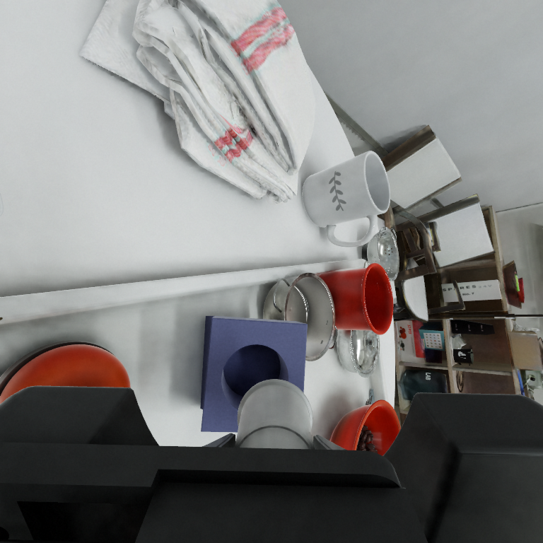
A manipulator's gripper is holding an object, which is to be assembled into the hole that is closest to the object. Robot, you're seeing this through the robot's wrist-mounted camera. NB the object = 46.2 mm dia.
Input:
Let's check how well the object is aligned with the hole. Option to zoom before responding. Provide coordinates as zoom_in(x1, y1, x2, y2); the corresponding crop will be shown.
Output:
zoom_in(170, 320, 380, 530)
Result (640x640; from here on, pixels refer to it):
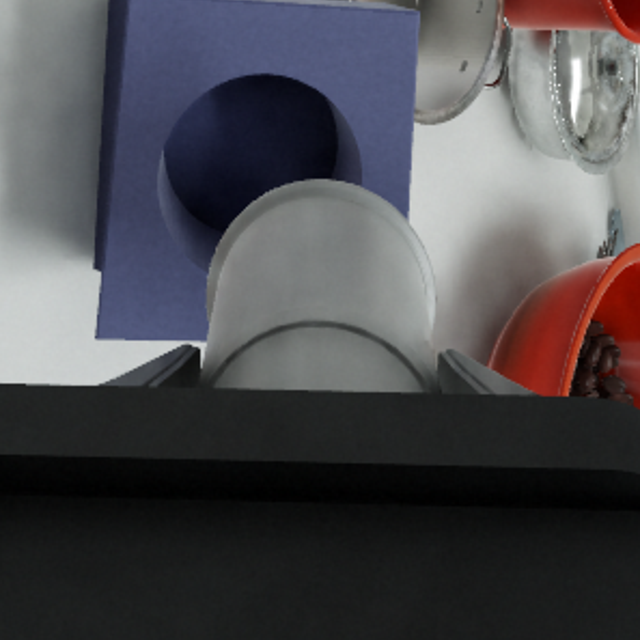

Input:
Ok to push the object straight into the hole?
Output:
No. Tilt the object's tail end 9.4 deg right, pivoting on its leading end. Move the object 4.5 mm left and 16.1 mm closer to the camera. Then slide it straight in.
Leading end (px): (321, 292)
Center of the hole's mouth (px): (261, 178)
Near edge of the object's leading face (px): (284, 183)
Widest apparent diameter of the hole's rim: 214 px
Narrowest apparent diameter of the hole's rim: 201 px
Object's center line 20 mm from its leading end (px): (320, 343)
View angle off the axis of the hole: 14.2 deg

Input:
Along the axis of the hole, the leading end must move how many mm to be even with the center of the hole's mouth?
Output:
Unclear when looking along the axis: about 29 to 53 mm. A look from the side would help.
